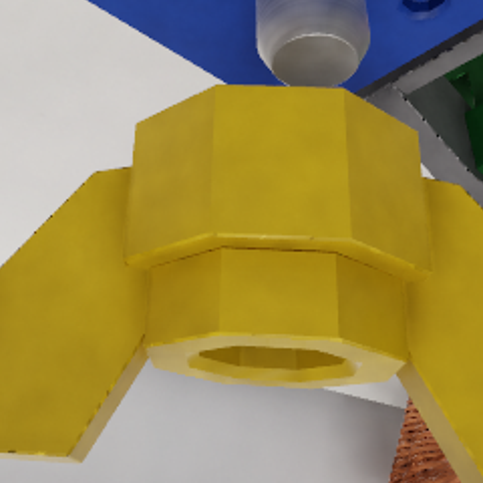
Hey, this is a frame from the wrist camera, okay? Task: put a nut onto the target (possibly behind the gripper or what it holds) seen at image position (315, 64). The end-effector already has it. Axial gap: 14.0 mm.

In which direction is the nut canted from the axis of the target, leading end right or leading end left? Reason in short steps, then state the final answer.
Leading end at (271, 148)
30 mm back along its center line: (271, 393)
If it were straight, that would be at (278, 382)
The difference has a component of 9.0 px left
At about 9.33 px/mm, that's 9.0 / 9.33 = 1.0 mm
Its back end leans asin(1.0 / 30) = 2° that way, so its leading end points right
Final answer: right
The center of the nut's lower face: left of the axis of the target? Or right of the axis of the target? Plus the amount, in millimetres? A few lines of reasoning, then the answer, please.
Leading end at (271, 148), target at (315, 64)
Gap along the axis ≈ 14.0 mm
Pushed straight on, it lands at (269, 65)
Its miss has a component of 45.6 px left
Scale that way ≈ 7.21 px/mm
Offset = 45.6 / 7.21 = 6.3 mm
Final answer: left, 6.3 mm
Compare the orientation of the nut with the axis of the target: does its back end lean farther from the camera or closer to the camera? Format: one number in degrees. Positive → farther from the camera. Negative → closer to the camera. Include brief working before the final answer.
If it were straight, the nut would be seen about 55° from end-on
It's seen about 64° from end-on
Its back end leans 64 - 55 = 9° farther from the camera, so its leading end points closer to the camera
Final answer: 9
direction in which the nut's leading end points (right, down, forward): [0.07, -0.86, 0.50]
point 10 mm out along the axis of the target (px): (319, 121)
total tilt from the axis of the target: 9 degrees
